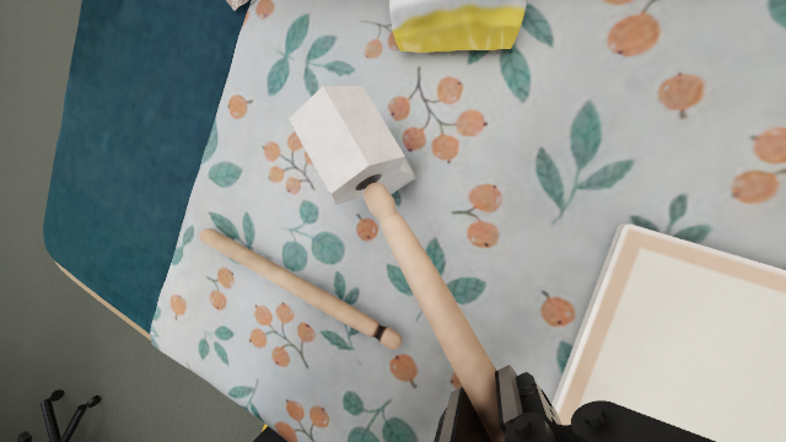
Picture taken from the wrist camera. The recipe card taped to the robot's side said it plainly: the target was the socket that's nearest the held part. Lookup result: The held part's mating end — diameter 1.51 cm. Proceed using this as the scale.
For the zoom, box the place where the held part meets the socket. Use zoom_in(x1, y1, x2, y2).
zoom_in(300, 160, 430, 290)
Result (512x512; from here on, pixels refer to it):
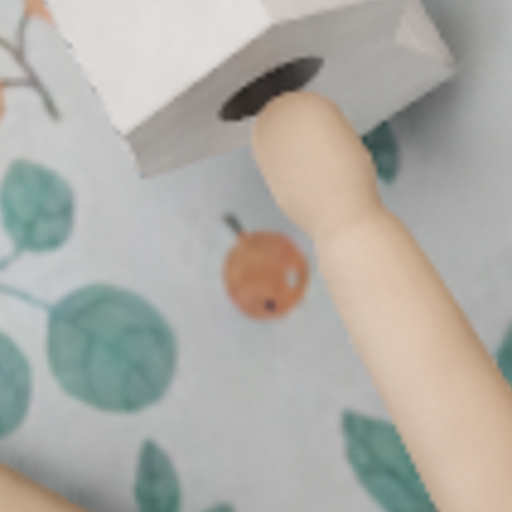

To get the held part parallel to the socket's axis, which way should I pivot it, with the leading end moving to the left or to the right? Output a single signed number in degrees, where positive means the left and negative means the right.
0

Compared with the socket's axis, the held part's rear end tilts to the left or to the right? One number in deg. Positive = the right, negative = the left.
0

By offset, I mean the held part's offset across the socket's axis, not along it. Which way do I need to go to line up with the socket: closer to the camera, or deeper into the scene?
Deeper into the scene.

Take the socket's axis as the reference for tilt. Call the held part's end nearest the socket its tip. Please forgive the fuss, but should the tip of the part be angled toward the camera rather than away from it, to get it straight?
Yes

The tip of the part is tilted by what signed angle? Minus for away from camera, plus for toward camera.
-15°
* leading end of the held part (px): (280, 102)
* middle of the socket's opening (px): (271, 89)
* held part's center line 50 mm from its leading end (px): (441, 388)
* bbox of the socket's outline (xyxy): [218, 55, 323, 121]
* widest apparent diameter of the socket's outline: 120 px
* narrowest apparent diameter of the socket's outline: 33 px
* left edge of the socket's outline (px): (219, 119)
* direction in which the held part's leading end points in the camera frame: [-0.46, -0.81, 0.37]
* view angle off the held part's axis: 60 deg
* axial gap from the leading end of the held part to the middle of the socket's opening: 5 mm
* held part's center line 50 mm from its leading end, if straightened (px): (448, 394)
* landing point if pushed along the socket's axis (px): (264, 75)
